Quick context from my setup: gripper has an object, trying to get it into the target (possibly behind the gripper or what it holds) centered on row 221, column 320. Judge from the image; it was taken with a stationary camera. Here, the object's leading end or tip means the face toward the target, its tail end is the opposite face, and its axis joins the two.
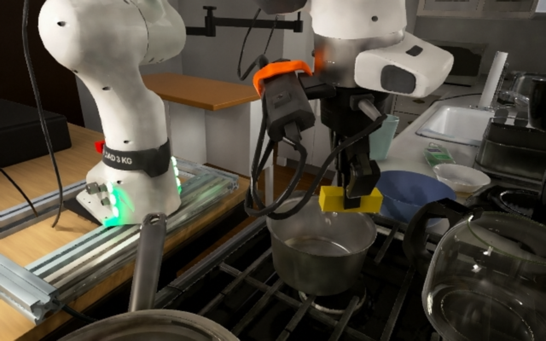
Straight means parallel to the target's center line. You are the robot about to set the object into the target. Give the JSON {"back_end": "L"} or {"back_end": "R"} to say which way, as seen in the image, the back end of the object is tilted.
{"back_end": "R"}

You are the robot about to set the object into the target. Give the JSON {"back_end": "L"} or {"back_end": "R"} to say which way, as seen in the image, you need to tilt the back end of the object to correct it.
{"back_end": "L"}

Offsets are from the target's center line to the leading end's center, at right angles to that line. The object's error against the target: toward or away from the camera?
Away

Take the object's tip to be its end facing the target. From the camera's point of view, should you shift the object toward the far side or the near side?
The near side

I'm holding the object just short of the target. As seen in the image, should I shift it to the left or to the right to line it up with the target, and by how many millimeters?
To the left, 35.7 mm
